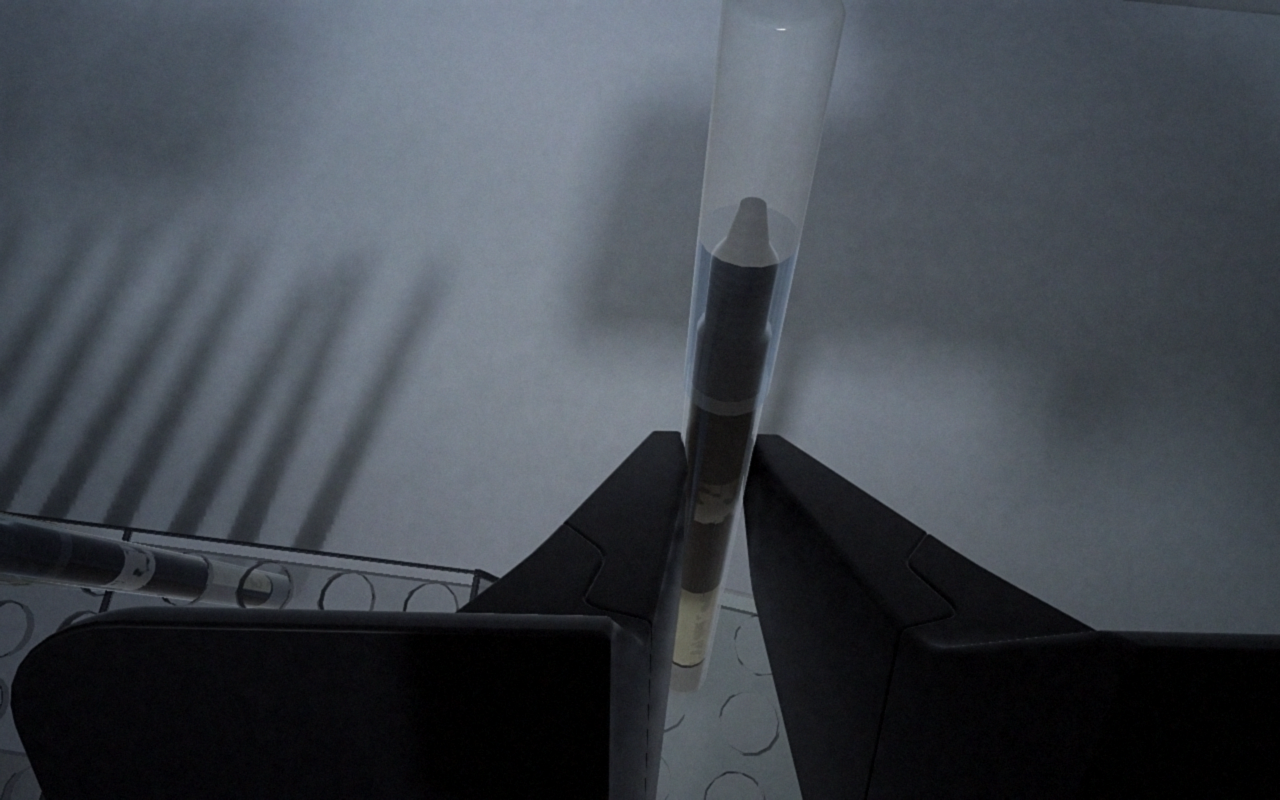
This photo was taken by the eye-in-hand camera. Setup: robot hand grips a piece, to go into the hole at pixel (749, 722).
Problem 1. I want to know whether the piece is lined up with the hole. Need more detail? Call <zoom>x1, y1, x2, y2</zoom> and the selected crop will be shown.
<zoom>530, 440, 880, 790</zoom>
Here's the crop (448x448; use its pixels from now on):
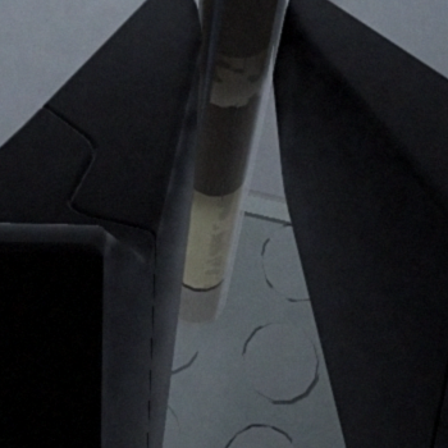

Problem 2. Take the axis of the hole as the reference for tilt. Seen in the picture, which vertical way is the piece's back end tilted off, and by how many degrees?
Up, 23.0°

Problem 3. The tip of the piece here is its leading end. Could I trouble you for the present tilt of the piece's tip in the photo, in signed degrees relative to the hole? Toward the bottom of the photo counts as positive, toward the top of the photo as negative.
+23.0°

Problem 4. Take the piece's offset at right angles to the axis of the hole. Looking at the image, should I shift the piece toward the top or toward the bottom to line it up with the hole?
Shift it toward the bottom of the image.

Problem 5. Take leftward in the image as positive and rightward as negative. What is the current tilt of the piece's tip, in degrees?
5.0°
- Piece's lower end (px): (195, 296)
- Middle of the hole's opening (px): (280, 362)
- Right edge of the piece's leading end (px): (225, 297)
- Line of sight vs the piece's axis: 22.8 deg
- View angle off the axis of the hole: 4.8 deg

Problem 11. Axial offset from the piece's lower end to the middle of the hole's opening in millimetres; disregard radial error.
Unclear when looking along the axis: probably 0 to 13 mm. A look from the side would settle it.
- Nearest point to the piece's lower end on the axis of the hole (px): (282, 364)
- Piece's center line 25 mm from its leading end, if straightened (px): (191, 298)
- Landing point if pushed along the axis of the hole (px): (196, 296)
